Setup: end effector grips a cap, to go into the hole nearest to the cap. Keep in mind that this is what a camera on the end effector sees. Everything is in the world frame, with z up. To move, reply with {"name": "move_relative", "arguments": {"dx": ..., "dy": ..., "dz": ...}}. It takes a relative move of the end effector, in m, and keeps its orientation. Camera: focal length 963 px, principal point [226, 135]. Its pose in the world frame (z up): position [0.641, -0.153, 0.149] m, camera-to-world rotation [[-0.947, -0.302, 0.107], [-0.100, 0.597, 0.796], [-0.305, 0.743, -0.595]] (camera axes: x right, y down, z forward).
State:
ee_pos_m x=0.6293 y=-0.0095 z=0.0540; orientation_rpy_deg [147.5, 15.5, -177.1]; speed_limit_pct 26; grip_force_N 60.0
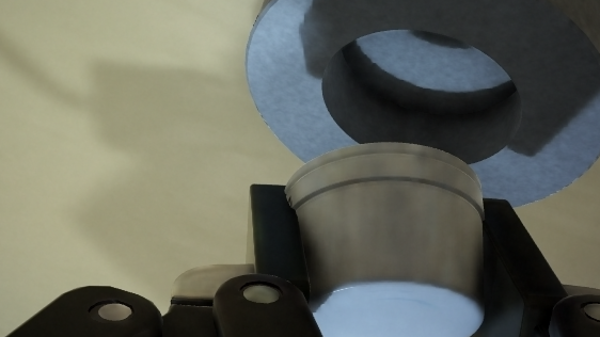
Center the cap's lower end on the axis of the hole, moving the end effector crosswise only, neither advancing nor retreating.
{"name": "move_relative", "arguments": {"dx": -0.0022, "dy": -0.0009, "dz": 0.0000}}
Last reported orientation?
[147.5, 15.5, -177.1]
